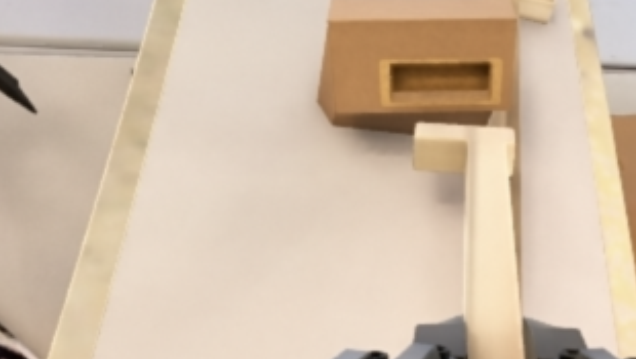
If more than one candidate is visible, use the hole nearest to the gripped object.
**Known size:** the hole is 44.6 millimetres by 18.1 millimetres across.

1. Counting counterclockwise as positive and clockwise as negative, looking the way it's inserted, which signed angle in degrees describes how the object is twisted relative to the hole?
-2.8°
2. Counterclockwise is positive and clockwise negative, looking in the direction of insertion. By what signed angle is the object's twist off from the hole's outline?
-2.8°
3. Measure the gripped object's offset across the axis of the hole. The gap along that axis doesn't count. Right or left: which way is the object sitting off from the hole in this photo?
right
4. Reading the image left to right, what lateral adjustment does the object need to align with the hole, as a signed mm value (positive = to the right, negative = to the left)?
-6.4 mm
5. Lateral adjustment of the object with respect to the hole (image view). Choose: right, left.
Left
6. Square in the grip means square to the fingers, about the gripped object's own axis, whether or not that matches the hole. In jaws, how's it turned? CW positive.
+2.4°
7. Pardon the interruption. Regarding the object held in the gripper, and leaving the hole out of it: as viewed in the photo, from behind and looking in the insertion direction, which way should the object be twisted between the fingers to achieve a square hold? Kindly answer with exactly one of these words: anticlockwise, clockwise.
anticlockwise
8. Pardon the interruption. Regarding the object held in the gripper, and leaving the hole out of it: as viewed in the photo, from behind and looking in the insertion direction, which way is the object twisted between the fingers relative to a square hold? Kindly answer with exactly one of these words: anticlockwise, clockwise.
clockwise
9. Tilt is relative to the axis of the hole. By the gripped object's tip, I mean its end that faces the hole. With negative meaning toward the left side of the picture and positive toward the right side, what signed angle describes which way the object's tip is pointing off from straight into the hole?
+4.2°
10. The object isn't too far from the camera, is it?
Yes, it is.
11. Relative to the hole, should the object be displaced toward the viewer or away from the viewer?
Toward the viewer
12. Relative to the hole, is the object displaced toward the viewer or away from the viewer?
Away from the viewer
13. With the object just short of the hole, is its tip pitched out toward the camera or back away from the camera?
Back away from the camera
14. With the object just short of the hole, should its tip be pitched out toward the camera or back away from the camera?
Out toward the camera
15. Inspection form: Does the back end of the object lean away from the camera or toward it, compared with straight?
The back end leans 4.3° toward the camera.
